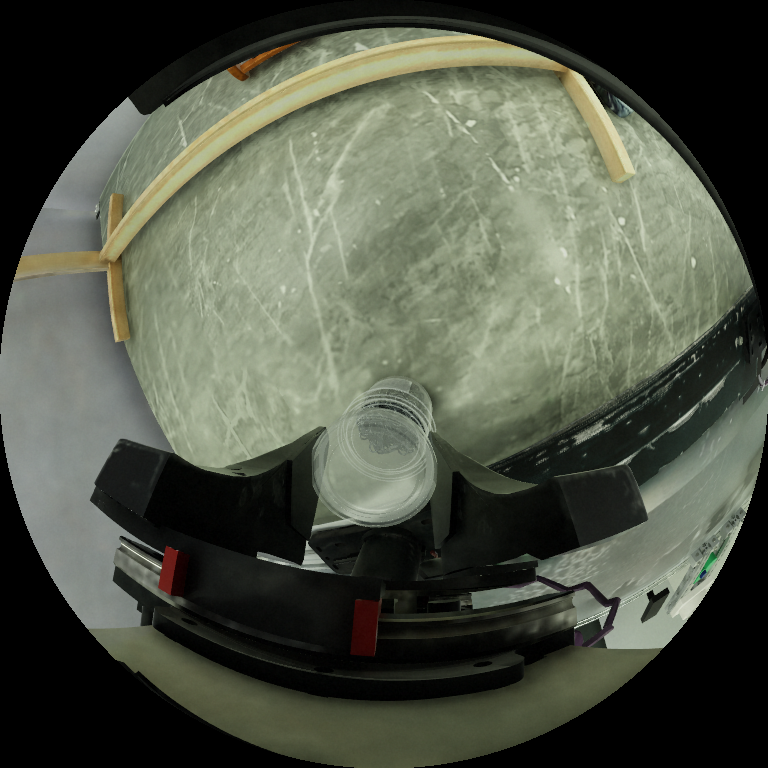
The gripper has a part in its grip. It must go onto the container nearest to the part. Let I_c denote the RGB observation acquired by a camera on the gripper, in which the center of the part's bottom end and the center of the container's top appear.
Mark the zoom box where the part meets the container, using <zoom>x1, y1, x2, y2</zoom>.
<zoom>300, 360, 490, 550</zoom>
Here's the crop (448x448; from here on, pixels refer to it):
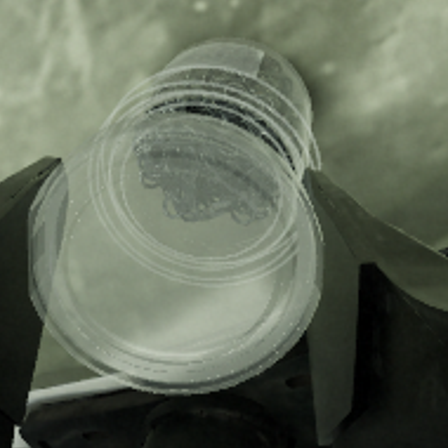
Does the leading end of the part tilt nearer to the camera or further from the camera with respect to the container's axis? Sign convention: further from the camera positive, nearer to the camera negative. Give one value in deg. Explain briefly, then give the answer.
If it were straight, the part would be seen about 37° from end-on
It's seen about 24° from end-on
Its tail end leans 37 - 24 = 13° nearer to the camera, so its leading end points further from the camera
So: 13
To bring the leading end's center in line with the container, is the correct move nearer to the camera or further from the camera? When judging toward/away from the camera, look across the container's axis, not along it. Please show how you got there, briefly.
Leading end at (175, 249), container at (199, 193)
Gap along the axis ≈ 28.9 mm
Pushed straight on, it lands at (201, 184)
Its miss has a component of 9.5 px nearer to the camera
Scale that way ≈ 3.43 px/mm
Offset = 9.5 / 3.43 = 2.8 mm
So: further
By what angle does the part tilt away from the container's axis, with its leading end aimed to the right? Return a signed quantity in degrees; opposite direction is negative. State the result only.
-5
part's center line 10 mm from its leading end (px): (171, 269)
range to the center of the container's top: 15.7 cm
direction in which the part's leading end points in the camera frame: [0.04, -0.11, 0.99]
